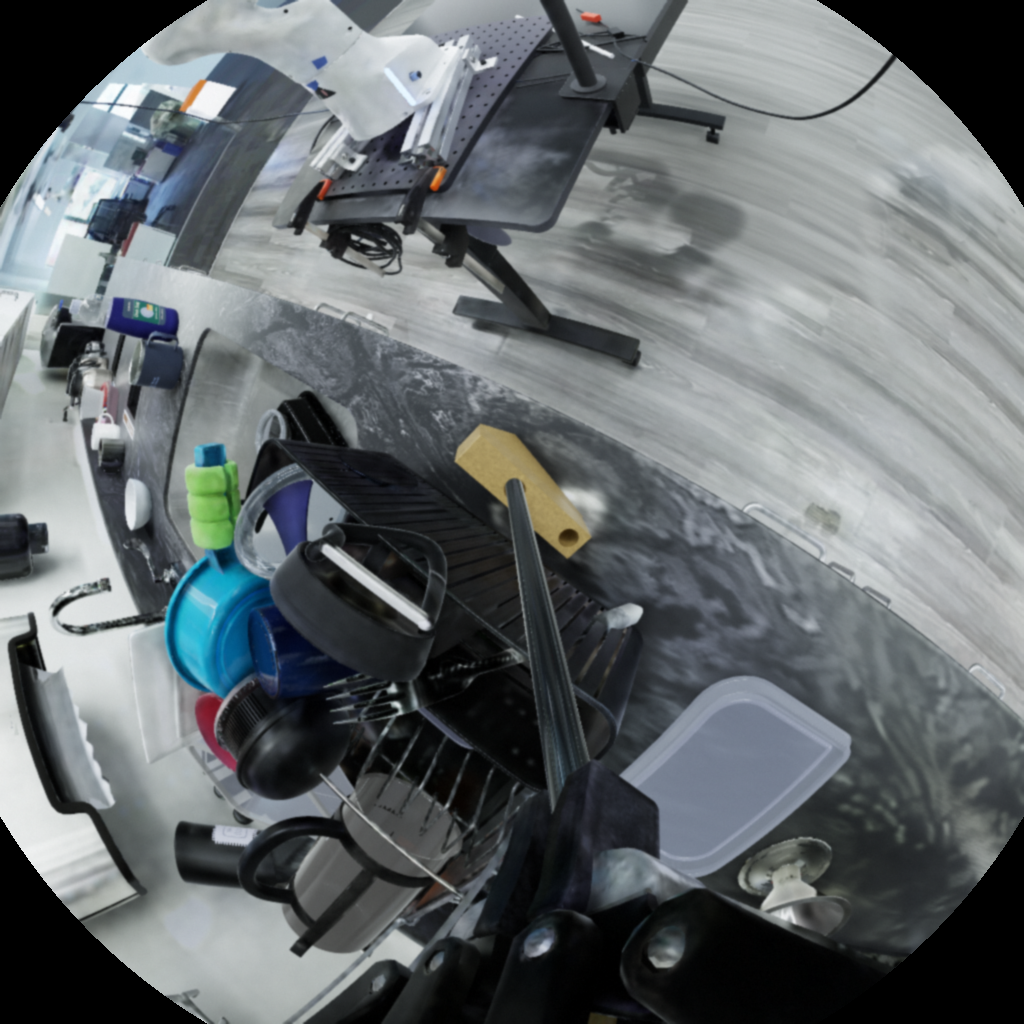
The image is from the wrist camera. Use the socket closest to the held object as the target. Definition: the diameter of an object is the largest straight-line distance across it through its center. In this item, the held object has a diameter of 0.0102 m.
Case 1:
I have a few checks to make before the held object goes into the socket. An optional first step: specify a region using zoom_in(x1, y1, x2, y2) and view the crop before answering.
zoom_in(480, 420, 580, 520)
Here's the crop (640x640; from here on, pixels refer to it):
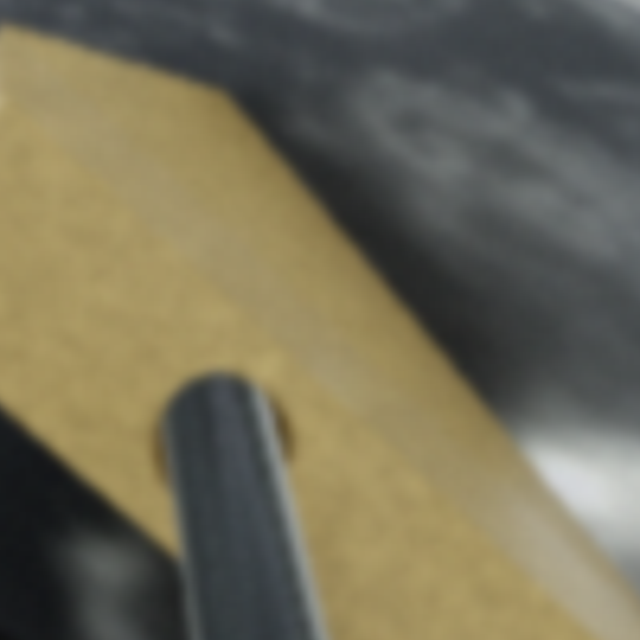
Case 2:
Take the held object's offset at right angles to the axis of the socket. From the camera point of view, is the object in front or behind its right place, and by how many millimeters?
In front, 7 mm
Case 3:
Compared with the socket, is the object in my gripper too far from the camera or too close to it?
It's too close to the camera.
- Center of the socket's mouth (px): (222, 447)
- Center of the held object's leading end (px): (217, 423)
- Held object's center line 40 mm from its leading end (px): (251, 597)
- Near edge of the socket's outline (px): (209, 382)
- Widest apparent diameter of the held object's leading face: 109 px
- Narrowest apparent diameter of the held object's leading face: 101 px
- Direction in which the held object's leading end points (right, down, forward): [-0.06, -0.40, 0.91]
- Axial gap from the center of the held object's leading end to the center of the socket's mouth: 11 mm
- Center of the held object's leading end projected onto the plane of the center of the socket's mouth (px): (209, 382)
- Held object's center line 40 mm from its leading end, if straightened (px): (251, 599)
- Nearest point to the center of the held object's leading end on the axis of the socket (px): (231, 490)
